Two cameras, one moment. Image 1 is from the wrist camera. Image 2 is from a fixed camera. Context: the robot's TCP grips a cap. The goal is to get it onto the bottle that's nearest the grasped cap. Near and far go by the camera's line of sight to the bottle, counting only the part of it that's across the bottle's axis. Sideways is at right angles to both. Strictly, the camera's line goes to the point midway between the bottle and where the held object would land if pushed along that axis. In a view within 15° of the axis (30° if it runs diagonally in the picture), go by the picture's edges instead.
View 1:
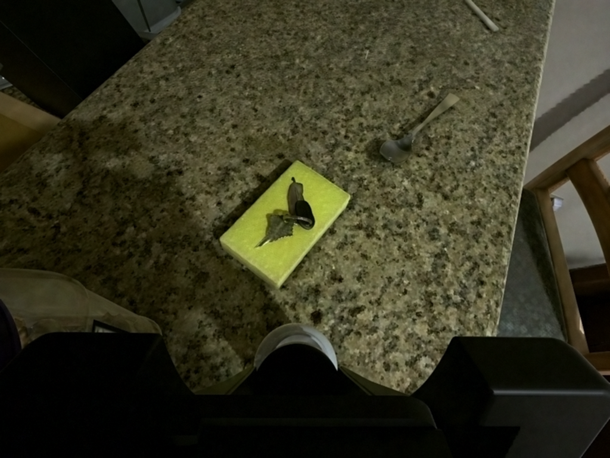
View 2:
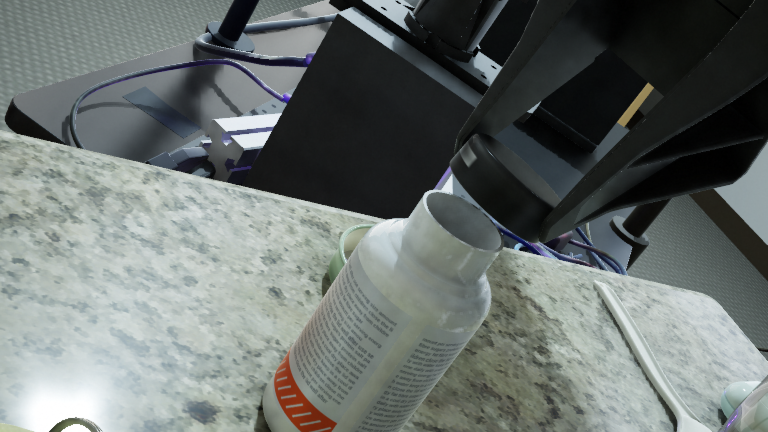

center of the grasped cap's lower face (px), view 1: [297, 384]
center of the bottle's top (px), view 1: [298, 363]
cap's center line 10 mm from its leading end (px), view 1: [297, 389]
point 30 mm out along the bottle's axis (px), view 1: [302, 359]
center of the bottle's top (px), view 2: [464, 220]
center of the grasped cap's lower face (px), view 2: [493, 202]
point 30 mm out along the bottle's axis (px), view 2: [513, 149]
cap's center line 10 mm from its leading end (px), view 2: [514, 180]
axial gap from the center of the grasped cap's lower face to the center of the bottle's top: 8.0 mm
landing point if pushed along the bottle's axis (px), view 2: [481, 219]
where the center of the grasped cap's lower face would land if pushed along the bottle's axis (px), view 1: [296, 384]
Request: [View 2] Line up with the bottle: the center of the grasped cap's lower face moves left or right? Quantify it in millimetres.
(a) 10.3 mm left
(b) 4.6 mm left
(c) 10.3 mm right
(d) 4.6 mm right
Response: b
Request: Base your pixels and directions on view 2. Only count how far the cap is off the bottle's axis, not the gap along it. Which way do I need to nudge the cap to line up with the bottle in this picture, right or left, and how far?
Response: Left, 4.6 mm
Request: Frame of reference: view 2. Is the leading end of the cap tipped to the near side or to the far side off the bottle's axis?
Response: near side
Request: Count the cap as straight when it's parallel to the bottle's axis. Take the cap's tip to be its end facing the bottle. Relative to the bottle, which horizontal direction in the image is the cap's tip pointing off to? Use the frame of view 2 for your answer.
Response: Left
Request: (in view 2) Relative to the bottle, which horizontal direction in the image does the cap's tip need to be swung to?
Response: Right
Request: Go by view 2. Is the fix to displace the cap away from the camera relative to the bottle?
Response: No
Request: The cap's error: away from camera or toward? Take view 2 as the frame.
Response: Away from the camera.
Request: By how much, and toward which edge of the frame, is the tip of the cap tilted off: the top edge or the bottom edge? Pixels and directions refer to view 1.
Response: 12° toward the top edge
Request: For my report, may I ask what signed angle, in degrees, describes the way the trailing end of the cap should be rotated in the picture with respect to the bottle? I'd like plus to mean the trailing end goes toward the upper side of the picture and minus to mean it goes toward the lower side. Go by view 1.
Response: +12°
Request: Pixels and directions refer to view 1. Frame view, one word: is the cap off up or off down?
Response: down
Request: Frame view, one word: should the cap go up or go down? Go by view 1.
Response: up
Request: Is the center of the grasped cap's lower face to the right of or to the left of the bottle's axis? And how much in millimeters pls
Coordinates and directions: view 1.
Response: left, 1.2 mm
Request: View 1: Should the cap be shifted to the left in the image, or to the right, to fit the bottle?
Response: It should be shifted to the right.
